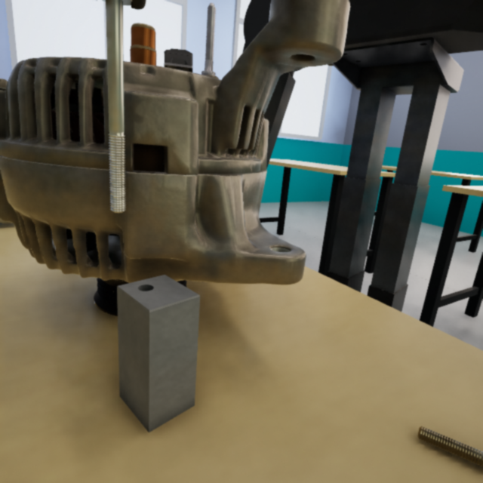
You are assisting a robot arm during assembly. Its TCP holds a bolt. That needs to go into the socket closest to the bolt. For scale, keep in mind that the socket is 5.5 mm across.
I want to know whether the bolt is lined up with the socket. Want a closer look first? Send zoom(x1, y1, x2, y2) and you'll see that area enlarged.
zoom(10, 120, 220, 330)
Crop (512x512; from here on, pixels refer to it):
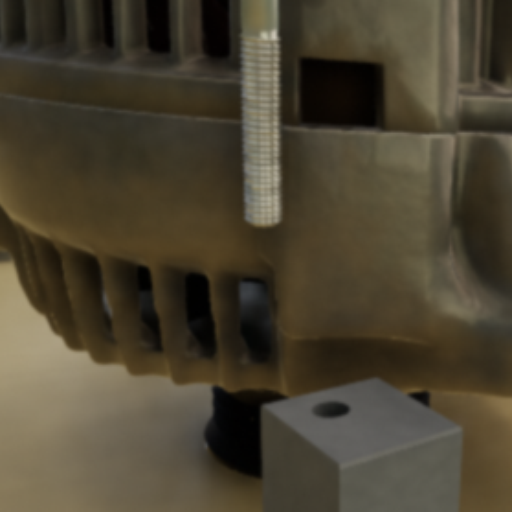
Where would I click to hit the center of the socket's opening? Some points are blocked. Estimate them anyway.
(330, 409)
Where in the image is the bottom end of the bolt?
(263, 223)
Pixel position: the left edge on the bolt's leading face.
(244, 222)
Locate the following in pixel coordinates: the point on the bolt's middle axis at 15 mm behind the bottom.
(261, 111)
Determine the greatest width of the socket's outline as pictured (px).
39
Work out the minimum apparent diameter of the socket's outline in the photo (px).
16
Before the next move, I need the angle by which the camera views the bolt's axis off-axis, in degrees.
72
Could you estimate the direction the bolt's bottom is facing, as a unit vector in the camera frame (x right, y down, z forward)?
[-0.12, 0.92, 0.38]
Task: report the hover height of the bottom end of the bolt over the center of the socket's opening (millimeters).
27.1
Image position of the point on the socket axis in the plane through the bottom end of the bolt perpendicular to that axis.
(331, 226)
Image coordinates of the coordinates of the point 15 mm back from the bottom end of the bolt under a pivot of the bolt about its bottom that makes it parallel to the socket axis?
(261, 109)
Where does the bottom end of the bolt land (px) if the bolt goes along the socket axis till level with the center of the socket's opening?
(267, 407)
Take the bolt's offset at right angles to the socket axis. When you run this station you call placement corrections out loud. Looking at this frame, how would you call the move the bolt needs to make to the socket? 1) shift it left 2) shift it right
2
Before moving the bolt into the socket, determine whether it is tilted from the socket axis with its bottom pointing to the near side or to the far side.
far side
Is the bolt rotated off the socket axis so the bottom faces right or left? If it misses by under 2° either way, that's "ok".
ok
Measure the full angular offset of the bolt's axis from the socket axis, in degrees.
7
